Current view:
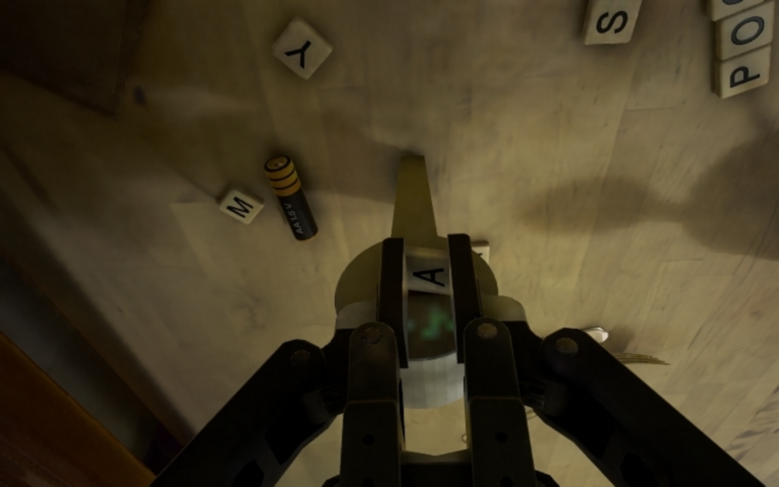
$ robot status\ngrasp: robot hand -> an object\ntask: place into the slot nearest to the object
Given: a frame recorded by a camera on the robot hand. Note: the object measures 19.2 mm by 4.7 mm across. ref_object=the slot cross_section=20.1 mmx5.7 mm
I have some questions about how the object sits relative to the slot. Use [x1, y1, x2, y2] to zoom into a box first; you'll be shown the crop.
[340, 200, 500, 360]
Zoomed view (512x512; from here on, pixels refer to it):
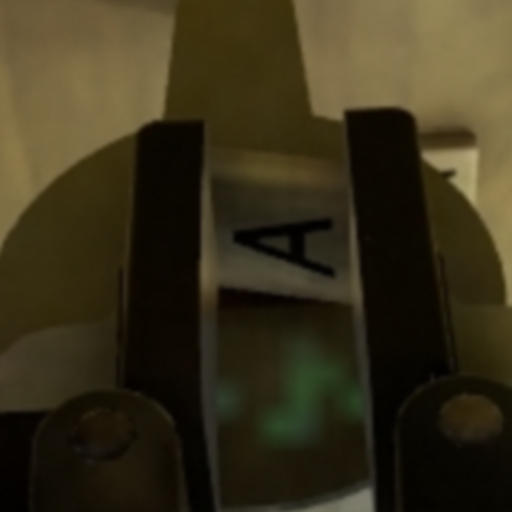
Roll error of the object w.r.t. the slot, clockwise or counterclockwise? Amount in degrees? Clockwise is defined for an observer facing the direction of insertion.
clockwise, 13°
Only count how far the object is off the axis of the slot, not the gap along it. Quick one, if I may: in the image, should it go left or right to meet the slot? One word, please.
left
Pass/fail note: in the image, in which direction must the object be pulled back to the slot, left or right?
Left
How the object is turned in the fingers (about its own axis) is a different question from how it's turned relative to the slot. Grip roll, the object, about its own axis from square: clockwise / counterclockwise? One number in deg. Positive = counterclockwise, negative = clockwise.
-13
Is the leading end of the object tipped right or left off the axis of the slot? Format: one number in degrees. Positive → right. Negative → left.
0
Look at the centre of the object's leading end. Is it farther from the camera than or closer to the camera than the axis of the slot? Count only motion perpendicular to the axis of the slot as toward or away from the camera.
closer
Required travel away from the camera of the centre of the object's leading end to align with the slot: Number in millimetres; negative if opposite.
3
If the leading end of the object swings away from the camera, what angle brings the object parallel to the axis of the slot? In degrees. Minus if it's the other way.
-2
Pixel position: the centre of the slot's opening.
[240, 285]
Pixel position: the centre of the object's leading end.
[287, 283]
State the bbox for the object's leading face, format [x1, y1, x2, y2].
[200, 256, 373, 310]
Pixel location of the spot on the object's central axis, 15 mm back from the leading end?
[282, 195]
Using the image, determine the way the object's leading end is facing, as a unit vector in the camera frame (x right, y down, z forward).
[0.09, 0.69, 0.72]
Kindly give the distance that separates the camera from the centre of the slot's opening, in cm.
18.3 cm
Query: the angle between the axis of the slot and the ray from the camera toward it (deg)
40°
